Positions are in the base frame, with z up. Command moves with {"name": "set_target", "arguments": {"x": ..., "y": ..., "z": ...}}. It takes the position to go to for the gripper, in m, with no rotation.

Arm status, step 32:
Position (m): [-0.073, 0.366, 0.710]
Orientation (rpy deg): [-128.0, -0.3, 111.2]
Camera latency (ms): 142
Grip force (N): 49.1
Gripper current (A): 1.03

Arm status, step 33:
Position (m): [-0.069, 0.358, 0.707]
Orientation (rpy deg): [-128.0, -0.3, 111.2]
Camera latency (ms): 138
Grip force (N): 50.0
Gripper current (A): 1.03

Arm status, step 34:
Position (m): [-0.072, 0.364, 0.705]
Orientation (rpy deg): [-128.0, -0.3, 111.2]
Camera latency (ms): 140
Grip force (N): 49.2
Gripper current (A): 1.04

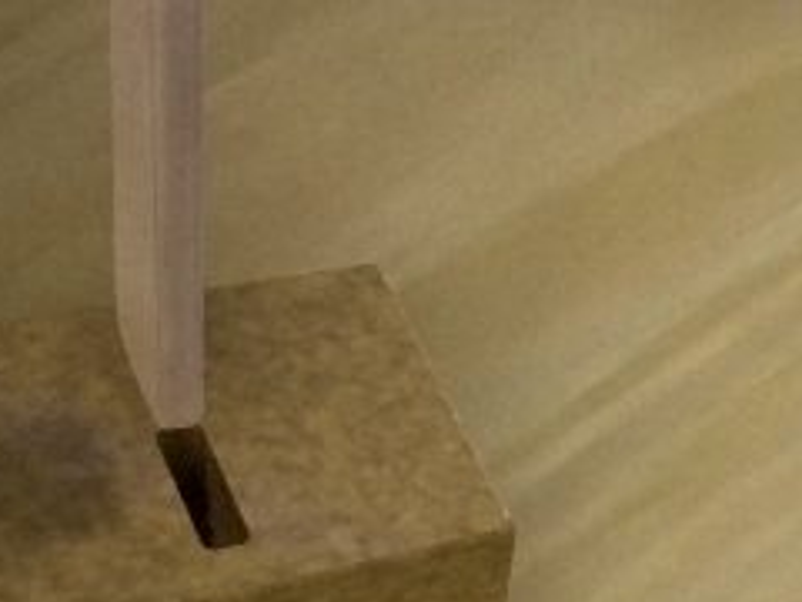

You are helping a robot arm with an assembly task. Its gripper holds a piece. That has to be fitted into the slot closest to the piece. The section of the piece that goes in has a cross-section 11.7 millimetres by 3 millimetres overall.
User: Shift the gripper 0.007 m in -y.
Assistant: {"name": "set_target", "arguments": {"x": -0.072, "y": 0.357, "z": 0.705}}
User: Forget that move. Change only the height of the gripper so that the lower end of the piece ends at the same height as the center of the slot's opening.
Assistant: {"name": "set_target", "arguments": {"x": -0.072, "y": 0.364, "z": 0.696}}
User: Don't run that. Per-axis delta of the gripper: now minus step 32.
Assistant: [0.001, -0.002, -0.005]
